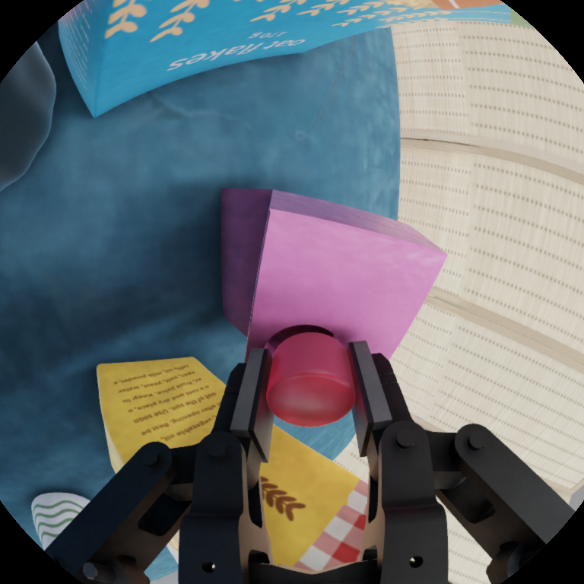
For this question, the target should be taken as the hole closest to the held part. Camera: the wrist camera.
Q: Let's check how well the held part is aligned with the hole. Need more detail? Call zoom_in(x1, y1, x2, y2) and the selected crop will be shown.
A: zoom_in(260, 280, 450, 470)
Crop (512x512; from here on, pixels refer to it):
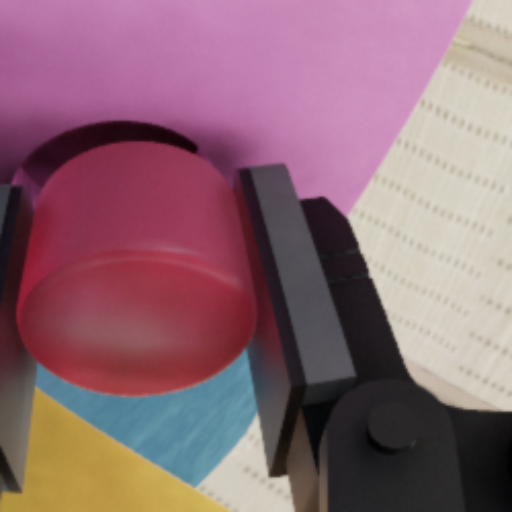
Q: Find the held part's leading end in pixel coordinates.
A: [136, 225]
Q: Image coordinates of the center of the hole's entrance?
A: [113, 198]
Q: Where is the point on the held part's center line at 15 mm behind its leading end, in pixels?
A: [136, 301]
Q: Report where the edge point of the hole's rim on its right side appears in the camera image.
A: [215, 185]
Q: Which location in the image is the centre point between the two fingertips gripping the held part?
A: [135, 255]
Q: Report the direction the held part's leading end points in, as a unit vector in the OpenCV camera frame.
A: [0.06, -0.41, 0.91]
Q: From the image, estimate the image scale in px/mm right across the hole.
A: 6.7
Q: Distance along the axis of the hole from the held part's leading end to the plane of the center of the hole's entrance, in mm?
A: 5.5 mm
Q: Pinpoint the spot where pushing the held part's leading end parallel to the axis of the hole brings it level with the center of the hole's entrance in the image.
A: [132, 197]
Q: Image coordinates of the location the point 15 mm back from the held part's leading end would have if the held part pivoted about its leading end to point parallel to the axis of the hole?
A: [147, 311]
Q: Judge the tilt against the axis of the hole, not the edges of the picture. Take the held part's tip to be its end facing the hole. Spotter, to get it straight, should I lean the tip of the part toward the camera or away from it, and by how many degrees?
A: Toward the camera, 9.2°
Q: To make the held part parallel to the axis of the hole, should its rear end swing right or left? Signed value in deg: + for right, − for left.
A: +4.8
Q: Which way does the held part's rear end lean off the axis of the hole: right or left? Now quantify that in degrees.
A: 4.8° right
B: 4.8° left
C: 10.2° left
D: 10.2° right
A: B
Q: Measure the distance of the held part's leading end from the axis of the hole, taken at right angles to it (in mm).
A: 2.9
